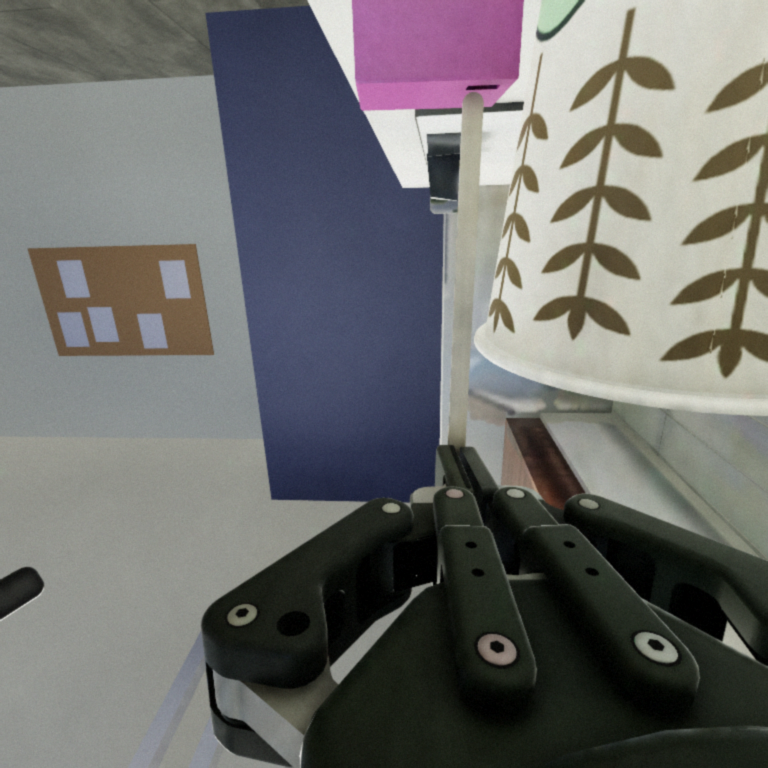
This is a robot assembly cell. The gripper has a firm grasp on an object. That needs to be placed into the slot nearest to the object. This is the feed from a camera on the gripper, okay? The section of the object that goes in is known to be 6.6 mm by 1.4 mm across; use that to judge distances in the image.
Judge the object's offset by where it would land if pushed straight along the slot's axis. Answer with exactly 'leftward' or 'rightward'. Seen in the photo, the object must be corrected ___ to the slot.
rightward
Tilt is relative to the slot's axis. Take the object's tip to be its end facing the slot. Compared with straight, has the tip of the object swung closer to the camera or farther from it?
farther
